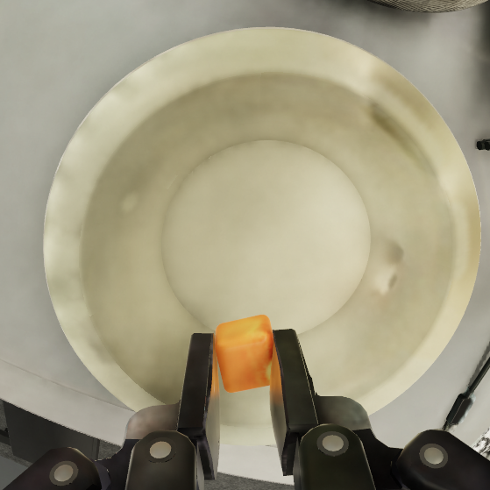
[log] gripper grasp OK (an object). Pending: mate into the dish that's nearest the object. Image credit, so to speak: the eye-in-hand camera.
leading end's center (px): (246, 341)
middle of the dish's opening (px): (281, 289)
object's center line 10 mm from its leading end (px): (247, 364)
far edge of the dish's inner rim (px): (302, 422)
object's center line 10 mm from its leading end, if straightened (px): (248, 361)
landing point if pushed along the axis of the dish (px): (244, 326)

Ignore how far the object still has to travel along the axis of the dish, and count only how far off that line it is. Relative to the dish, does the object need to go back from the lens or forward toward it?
Forward toward the lens, 11 mm.

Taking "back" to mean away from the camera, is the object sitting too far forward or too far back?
too far back

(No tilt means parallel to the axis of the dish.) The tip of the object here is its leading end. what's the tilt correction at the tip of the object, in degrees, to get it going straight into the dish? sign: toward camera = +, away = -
-6°

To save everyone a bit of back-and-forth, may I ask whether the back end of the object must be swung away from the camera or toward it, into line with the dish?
Toward
